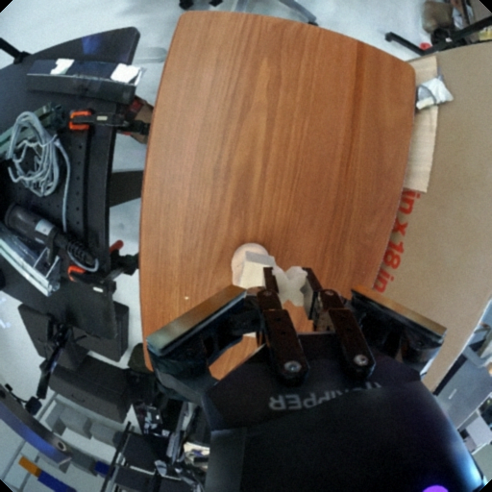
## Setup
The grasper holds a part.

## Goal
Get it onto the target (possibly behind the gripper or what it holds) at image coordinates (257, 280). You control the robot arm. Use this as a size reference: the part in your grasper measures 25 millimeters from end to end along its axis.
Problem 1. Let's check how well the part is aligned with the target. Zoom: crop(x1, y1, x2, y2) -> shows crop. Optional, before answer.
crop(210, 200, 340, 330)
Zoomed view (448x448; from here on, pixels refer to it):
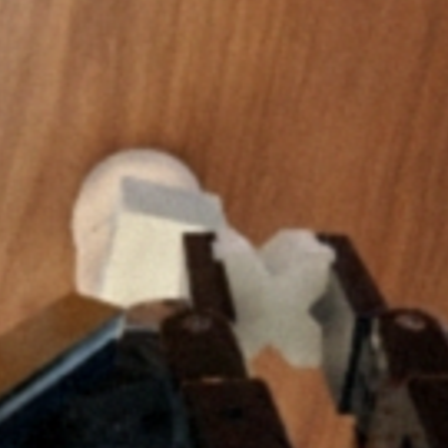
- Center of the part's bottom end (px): (253, 280)
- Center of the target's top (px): (160, 280)
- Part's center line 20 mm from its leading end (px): (268, 304)
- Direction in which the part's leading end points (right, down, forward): [0.01, -0.09, 1.00]
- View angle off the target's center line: 27°
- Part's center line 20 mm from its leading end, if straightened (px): (266, 324)
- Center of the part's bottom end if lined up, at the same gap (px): (163, 340)

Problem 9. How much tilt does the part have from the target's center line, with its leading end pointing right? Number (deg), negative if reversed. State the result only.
-3

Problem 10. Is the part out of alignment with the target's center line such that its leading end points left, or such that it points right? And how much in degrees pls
Left, 3°

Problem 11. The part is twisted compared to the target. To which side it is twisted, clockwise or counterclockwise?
Counterclockwise

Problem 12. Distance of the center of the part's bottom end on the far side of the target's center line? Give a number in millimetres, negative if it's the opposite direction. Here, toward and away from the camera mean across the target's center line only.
-11.6

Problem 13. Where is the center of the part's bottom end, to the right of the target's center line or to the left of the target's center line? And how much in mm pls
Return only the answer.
Right, 22.3 mm

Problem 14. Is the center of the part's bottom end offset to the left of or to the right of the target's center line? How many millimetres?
Right, 22.3 mm

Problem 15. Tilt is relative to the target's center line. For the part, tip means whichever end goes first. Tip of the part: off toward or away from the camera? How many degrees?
Away, 13°

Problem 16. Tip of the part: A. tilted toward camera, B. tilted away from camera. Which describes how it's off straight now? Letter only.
B
